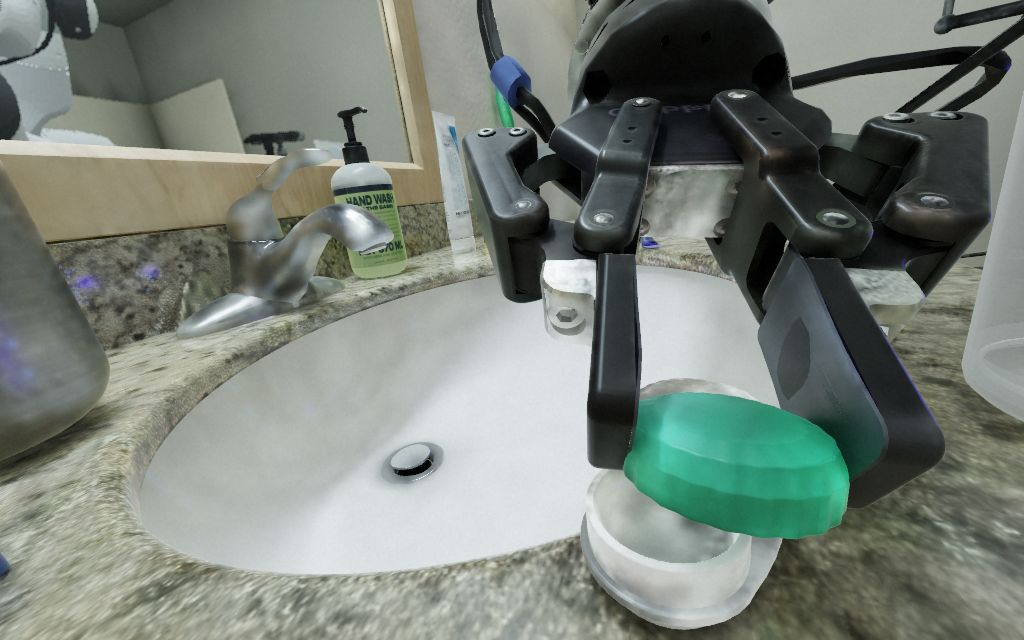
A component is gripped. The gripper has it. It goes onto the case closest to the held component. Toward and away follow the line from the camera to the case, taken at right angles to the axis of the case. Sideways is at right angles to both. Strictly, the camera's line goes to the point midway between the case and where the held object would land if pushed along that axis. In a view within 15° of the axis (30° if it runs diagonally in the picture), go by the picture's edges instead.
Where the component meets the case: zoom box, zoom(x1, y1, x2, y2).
zoom(470, 100, 1010, 640)
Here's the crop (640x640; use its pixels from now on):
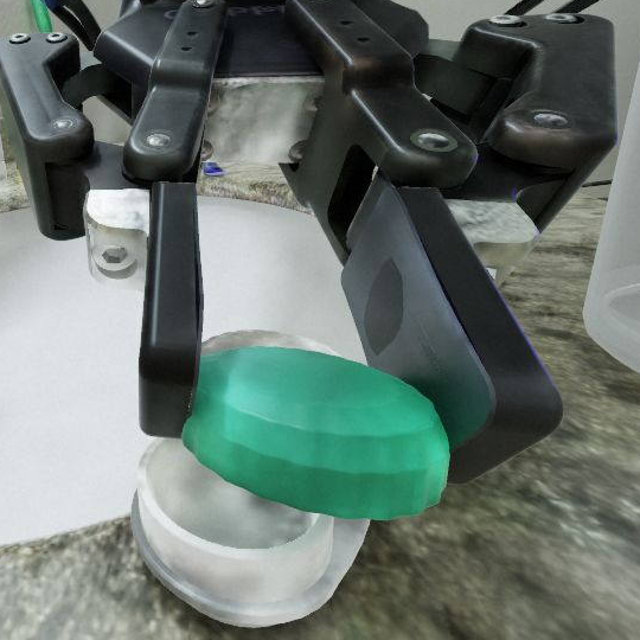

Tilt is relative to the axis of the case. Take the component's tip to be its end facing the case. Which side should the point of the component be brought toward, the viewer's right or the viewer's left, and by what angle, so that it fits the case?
The viewer's right, 3°

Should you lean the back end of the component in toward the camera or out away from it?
toward

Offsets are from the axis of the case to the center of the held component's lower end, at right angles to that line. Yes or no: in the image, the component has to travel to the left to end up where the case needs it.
Yes

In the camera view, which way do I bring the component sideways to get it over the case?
To the left
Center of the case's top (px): [228, 476]
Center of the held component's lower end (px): [295, 442]
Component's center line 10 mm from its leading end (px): [300, 374]
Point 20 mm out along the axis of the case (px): [226, 357]
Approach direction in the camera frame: [0.13, 0.95, 0.29]
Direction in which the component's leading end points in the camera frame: [0.00, 0.99, 0.14]
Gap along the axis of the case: 7 mm
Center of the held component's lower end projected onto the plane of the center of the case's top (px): [293, 482]
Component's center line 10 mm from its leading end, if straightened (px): [297, 380]
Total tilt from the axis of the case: 12 deg
